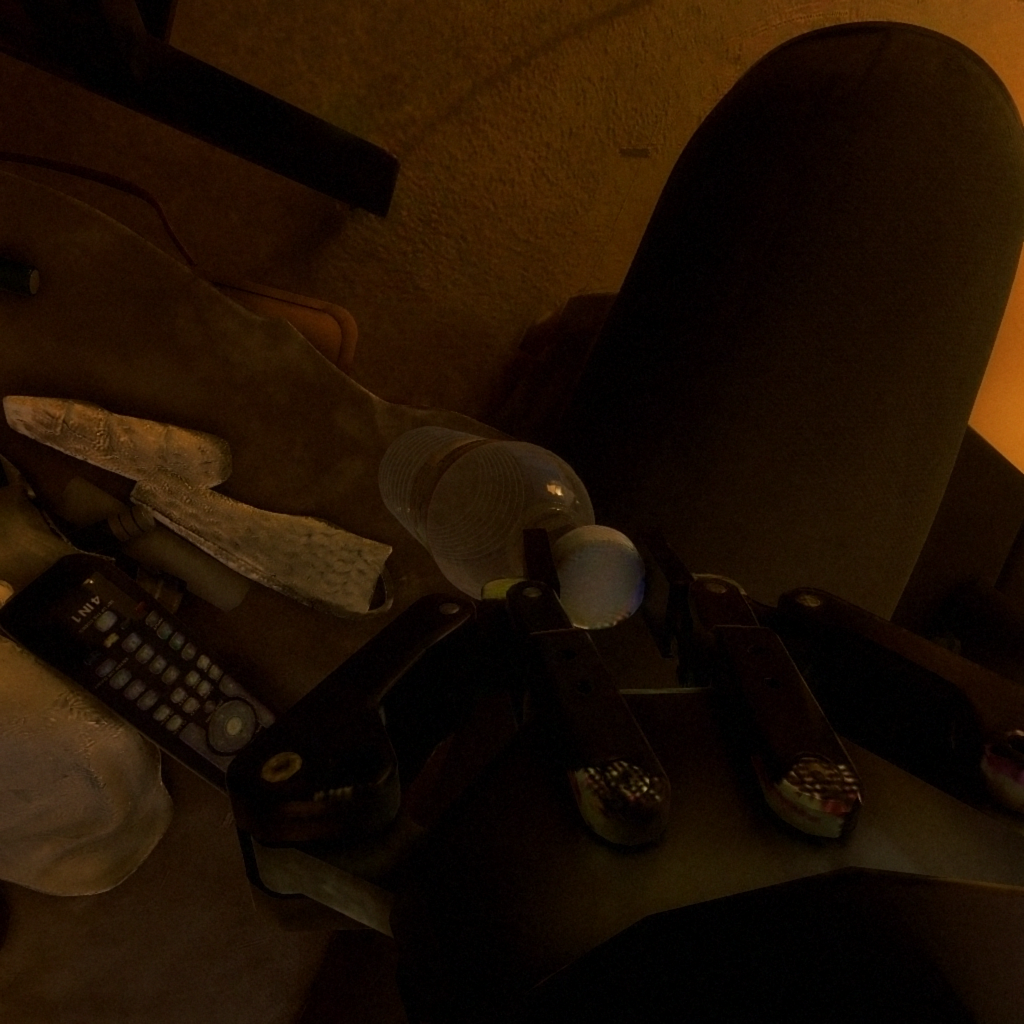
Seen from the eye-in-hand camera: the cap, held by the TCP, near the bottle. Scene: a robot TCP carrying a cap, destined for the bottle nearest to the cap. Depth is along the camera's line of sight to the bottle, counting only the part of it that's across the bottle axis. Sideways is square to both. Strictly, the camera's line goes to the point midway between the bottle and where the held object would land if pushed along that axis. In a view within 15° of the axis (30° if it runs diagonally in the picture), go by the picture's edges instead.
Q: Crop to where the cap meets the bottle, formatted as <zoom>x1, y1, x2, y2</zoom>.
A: <zoom>480, 470, 660, 650</zoom>
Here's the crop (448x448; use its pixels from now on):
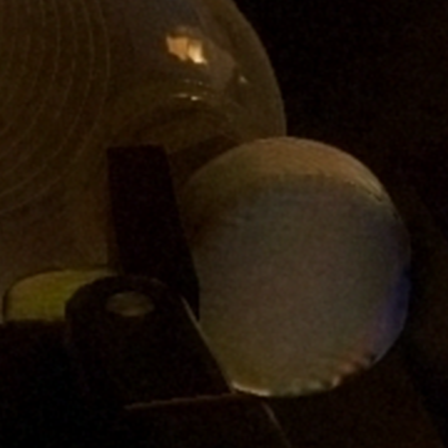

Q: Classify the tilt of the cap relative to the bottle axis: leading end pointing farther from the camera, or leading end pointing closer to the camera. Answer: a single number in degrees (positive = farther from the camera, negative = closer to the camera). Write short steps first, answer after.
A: Leading end at (277, 250)
10 mm back along its center line: (292, 288)
If it were straight, that would be at (321, 275)
The difference has a component of 15.3 px closer to the camera
At about 7.28 px/mm, that's 15.3 / 7.28 = 2.1 mm
Its back end leans asin(2.1 / 10) = 12° that way, so its leading end points farther from the camera
Answer: 12

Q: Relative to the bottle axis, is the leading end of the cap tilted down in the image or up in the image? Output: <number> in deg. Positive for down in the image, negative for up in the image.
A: -17

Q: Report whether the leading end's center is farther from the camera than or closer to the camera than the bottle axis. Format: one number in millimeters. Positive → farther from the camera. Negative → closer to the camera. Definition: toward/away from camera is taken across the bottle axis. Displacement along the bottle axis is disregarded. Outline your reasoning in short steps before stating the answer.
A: Leading end at (277, 250), bottle at (213, 211)
Gap along the axis ≈ 17.1 mm
Pushed straight on, it lands at (211, 212)
Its miss has a component of 0.6 px closer to the camera
Scale that way ≈ 6.58 px/mm
Offset = 0.6 / 6.58 = 0.1 mm
Answer: -0.1
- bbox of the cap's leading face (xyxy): [155, 136, 398, 357]
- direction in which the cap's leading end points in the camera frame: [-0.04, -0.34, 0.94]
